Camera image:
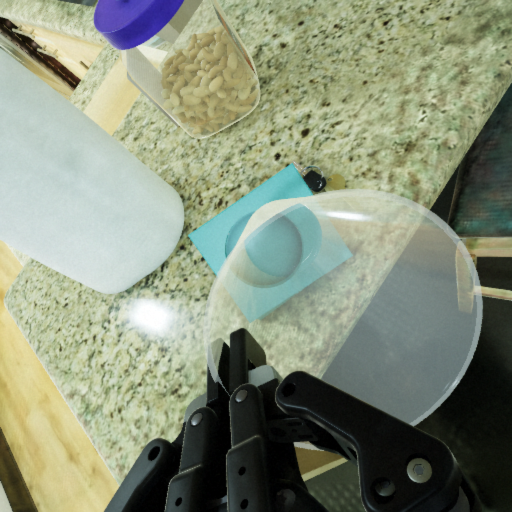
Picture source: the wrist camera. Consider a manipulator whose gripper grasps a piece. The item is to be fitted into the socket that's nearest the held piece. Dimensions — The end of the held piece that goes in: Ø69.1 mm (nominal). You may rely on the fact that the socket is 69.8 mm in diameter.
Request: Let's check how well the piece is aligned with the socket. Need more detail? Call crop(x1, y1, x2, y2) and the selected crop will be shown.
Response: crop(190, 130, 430, 370)
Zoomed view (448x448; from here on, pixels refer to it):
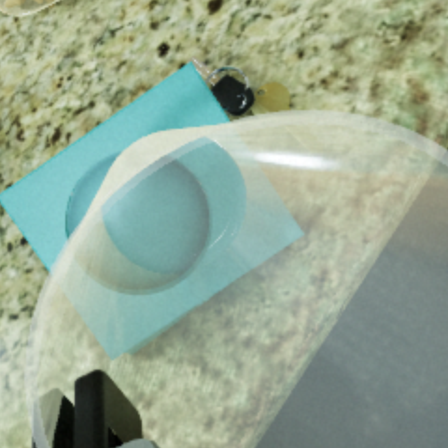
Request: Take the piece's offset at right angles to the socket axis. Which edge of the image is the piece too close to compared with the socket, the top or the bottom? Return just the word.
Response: top
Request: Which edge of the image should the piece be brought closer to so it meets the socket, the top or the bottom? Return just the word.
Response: bottom
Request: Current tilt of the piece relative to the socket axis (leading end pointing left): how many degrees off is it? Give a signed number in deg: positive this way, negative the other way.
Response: 4
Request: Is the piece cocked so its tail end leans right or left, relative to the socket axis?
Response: Right
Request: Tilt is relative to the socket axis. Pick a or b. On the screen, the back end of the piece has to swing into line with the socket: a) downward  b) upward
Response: b
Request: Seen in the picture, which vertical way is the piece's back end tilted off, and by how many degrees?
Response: Down, 6°
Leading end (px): (173, 201)
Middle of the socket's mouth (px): (138, 223)
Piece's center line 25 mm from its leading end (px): (180, 213)
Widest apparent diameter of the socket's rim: 147 px
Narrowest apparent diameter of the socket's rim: 145 px
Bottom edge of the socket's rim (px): (138, 295)
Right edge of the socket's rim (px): (212, 223)
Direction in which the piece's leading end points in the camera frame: [-0.06, -0.24, 0.97]
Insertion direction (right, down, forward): [0.01, -0.14, 0.99]
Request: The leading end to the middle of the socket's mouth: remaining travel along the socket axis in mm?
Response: Unclear from nearly end-on: about 0 to 25 mm. A look from the side would settle it.
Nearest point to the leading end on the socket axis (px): (138, 224)
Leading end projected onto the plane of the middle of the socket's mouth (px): (172, 201)
